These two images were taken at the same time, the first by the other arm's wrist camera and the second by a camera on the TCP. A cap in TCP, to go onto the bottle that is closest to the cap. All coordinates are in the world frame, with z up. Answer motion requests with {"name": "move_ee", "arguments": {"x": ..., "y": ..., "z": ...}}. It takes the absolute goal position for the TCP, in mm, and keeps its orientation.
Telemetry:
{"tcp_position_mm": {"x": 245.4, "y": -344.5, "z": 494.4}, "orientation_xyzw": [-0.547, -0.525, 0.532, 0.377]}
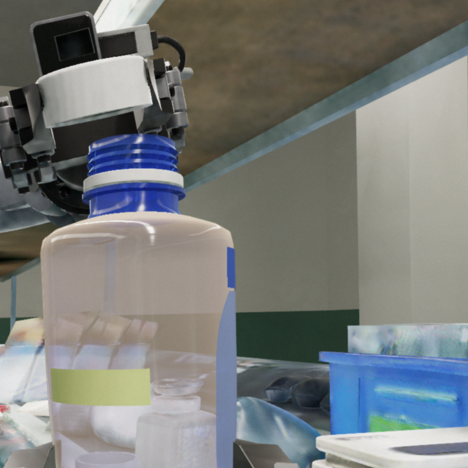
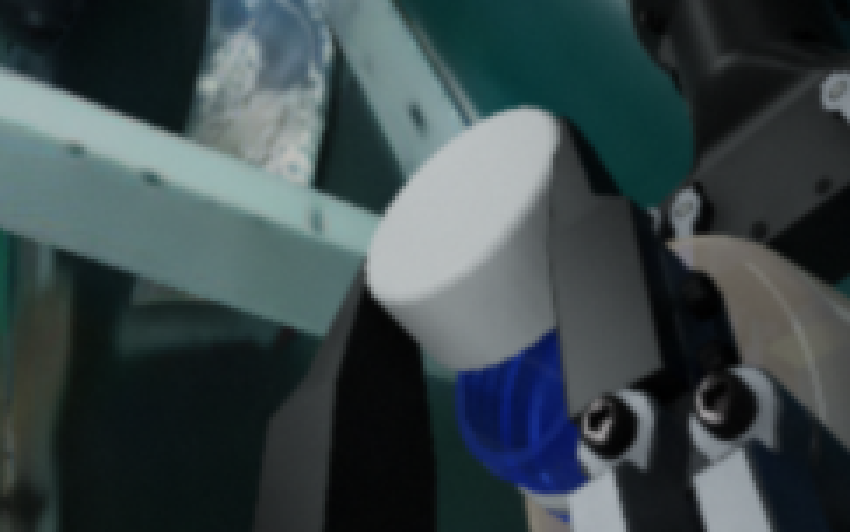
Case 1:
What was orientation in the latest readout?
[-0.547, -0.525, 0.532, 0.377]
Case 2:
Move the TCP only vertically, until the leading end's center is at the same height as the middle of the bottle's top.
{"name": "move_ee", "arguments": {"x": 245.4, "y": -344.5, "z": 485.9}}
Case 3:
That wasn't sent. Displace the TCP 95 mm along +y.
{"name": "move_ee", "arguments": {"x": 245.4, "y": -249.5, "z": 494.4}}
